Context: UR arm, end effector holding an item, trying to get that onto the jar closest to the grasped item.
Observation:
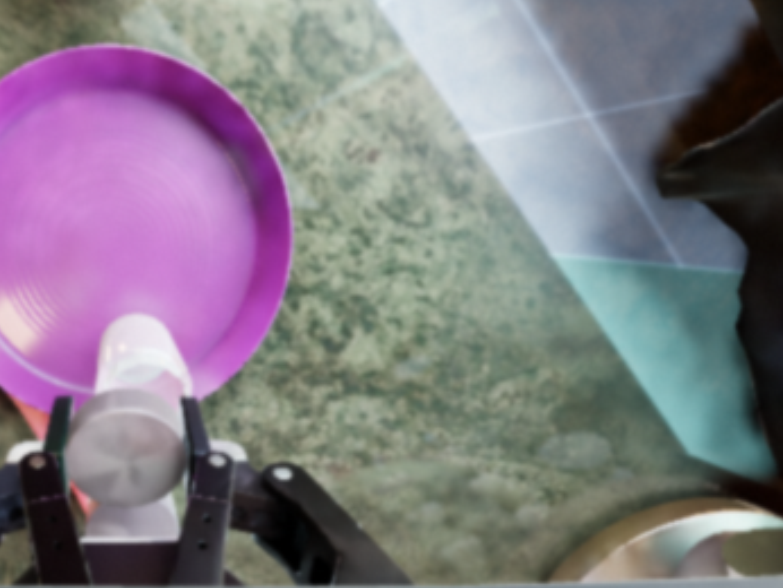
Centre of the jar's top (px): (145, 403)
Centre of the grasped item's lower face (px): (126, 437)
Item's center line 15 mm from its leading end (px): (126, 462)
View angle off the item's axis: 35°
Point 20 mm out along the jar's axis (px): (149, 422)
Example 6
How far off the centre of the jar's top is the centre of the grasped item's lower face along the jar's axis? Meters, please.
Can't tell exactly at this size: probably 0.0170 to 0.0390 m. A closer look would settle it.
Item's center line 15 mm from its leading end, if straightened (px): (127, 455)
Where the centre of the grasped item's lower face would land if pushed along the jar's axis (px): (124, 414)
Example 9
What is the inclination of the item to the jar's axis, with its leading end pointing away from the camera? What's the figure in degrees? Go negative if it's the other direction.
-11
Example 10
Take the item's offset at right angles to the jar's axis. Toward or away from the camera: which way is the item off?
Away from the camera
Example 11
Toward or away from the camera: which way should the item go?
Toward the camera
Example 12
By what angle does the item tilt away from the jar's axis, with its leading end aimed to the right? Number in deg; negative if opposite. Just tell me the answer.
2
